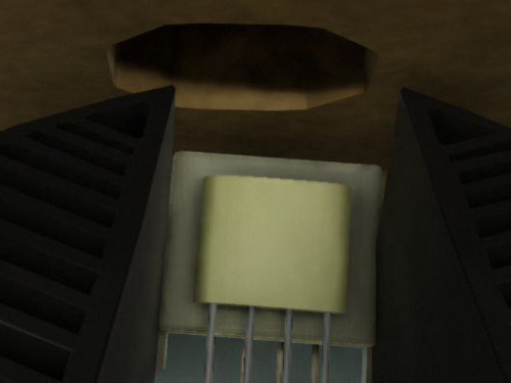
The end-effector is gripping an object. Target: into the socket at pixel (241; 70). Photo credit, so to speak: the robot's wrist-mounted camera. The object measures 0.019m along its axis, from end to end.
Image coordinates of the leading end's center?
(276, 163)

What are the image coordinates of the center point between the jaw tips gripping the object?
(272, 239)

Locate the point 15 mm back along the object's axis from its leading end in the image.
(265, 344)

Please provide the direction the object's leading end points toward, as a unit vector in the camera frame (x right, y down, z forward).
[0.07, -0.95, 0.30]

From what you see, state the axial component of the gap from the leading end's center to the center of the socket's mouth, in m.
0.0035 m

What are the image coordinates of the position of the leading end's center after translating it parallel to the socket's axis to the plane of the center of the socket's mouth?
(276, 125)

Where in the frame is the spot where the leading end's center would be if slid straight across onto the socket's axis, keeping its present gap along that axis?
(241, 112)

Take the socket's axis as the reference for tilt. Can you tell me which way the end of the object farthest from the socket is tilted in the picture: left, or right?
Left

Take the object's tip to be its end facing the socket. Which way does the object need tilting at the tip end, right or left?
Left

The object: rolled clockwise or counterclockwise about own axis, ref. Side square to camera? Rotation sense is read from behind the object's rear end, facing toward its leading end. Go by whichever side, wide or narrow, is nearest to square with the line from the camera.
Clockwise

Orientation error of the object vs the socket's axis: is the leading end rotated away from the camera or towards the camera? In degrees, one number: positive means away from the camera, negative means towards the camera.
-9

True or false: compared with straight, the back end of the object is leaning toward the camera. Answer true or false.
false

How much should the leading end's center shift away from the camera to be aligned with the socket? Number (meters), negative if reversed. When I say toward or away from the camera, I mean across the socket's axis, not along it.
-0.0118

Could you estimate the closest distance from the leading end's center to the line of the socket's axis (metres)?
0.0122 m
